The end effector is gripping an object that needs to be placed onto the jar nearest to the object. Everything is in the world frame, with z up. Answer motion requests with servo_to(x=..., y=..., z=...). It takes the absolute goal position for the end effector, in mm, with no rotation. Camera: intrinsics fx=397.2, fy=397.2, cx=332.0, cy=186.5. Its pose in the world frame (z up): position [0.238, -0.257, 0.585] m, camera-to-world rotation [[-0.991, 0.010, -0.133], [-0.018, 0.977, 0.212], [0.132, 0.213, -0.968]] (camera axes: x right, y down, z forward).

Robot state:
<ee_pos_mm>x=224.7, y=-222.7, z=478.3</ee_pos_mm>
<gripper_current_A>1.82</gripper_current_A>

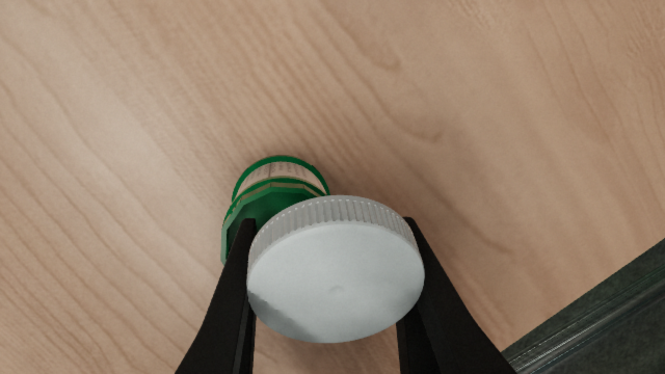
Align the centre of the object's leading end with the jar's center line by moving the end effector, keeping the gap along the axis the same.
servo_to(x=236.7, y=-220.9, z=478.3)
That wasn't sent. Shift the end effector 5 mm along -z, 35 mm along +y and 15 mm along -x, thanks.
servo_to(x=209.7, y=-187.7, z=473.3)
